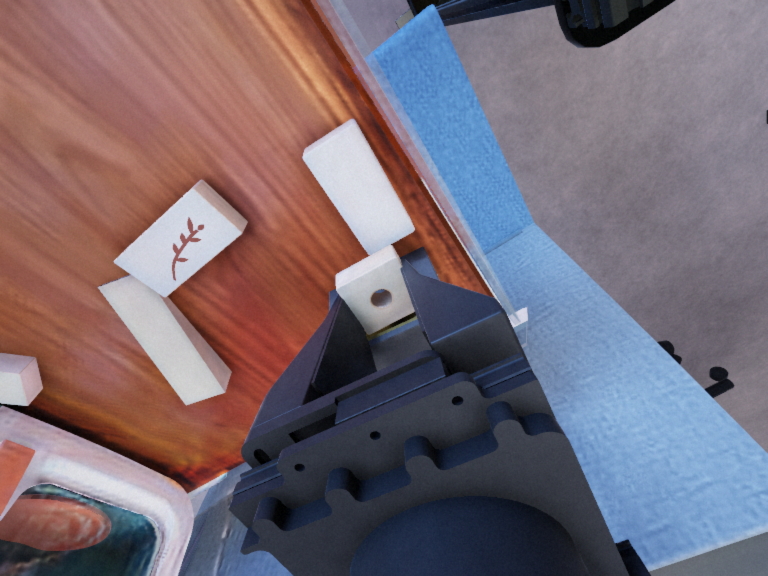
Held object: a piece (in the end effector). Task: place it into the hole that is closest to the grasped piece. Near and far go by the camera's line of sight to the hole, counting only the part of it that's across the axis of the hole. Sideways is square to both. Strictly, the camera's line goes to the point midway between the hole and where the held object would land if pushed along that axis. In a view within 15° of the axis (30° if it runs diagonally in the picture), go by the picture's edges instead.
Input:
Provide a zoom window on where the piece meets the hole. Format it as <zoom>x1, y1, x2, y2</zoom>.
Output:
<zoom>310, 200, 500, 390</zoom>
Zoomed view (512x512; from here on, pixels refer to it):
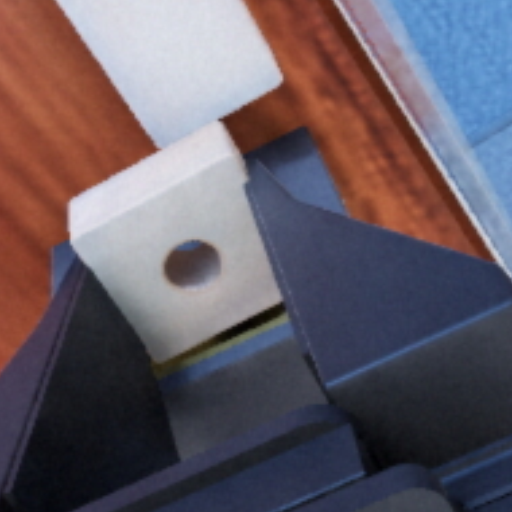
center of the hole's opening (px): (193, 323)
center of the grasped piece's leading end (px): (226, 305)
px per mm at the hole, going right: 5.4
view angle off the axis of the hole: 53°
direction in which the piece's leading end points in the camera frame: [0.47, 0.75, 0.47]
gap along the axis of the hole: 1.5 mm
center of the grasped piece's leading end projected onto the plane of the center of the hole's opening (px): (230, 311)
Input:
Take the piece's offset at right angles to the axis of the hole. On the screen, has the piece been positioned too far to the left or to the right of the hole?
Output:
It has been positioned too far to the right.
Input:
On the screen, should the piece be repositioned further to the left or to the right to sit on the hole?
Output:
It should be repositioned further to the left.
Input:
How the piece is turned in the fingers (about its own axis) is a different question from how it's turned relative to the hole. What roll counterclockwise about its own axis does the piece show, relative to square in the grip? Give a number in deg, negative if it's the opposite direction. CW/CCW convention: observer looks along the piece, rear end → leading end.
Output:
3
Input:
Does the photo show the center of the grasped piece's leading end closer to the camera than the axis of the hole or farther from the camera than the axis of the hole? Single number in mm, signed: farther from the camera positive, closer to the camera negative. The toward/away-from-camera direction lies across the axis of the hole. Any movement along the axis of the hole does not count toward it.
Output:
-2.9
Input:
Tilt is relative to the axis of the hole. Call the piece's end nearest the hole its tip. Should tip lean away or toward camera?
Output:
away
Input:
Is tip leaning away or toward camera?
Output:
toward
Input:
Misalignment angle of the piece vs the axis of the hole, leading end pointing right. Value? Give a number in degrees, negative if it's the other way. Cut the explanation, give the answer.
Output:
1
